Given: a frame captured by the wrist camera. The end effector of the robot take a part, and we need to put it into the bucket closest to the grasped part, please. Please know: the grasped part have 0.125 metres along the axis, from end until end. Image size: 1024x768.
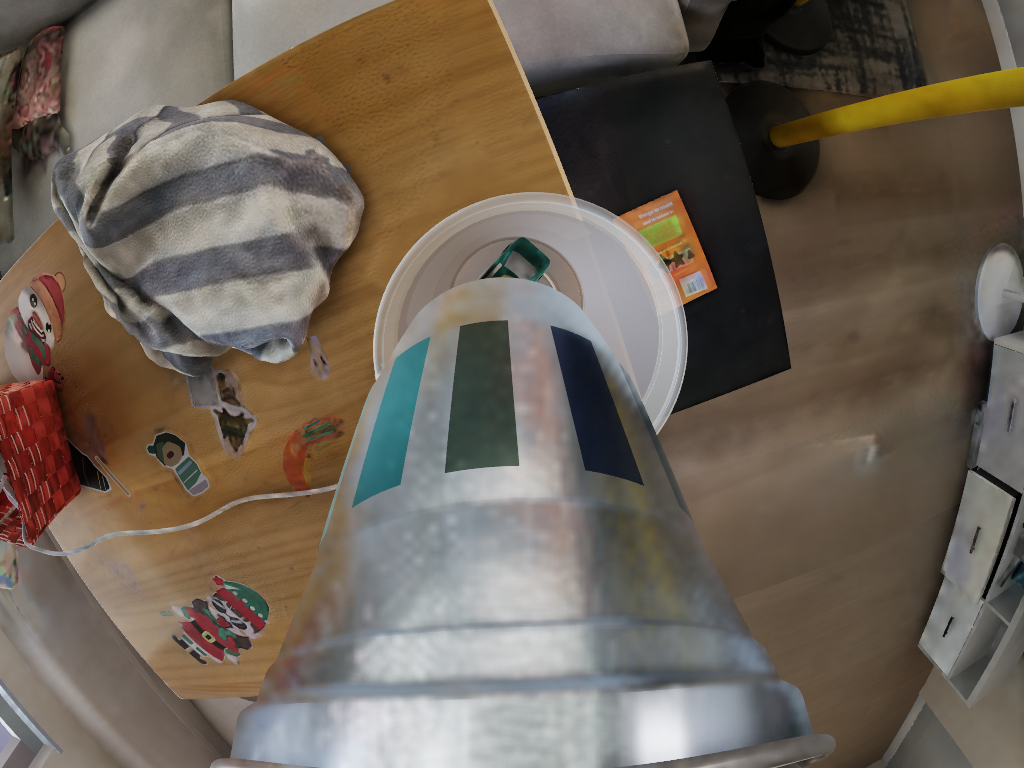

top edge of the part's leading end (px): (500, 275)
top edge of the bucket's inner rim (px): (535, 199)
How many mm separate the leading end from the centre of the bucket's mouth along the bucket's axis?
Unclear from nearly end-on: probably 3 to 22 mm. A side view would settle it.
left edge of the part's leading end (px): (398, 370)
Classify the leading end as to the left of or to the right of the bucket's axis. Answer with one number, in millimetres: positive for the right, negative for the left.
-12.3
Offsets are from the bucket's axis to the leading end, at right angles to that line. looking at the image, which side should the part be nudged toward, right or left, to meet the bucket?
right
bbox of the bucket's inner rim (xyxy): [382, 202, 681, 493]
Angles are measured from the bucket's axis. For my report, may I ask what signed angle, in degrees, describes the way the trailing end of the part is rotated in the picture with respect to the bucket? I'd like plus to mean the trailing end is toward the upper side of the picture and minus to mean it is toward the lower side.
-20.3°
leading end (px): (499, 368)
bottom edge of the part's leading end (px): (499, 441)
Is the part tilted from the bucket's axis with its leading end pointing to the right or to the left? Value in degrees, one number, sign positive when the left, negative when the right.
1.5
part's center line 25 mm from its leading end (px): (502, 420)
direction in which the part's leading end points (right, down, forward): [-0.06, -0.60, 0.80]
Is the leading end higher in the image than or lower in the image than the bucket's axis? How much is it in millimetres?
1.4 mm higher
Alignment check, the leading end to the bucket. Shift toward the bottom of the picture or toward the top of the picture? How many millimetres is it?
1.4 mm down
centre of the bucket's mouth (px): (533, 357)
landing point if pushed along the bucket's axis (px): (499, 353)
